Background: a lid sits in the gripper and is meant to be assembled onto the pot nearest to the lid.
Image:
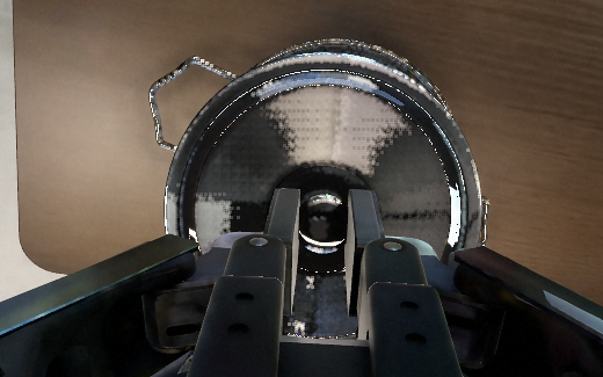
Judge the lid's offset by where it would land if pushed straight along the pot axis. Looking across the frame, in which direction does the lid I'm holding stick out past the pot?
To the left.
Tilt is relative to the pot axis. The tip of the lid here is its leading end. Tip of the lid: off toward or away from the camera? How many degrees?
Away, 11.8°
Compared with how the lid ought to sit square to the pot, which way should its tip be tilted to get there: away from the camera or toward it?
Toward it
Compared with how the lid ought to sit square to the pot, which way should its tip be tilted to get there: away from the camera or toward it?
Toward it
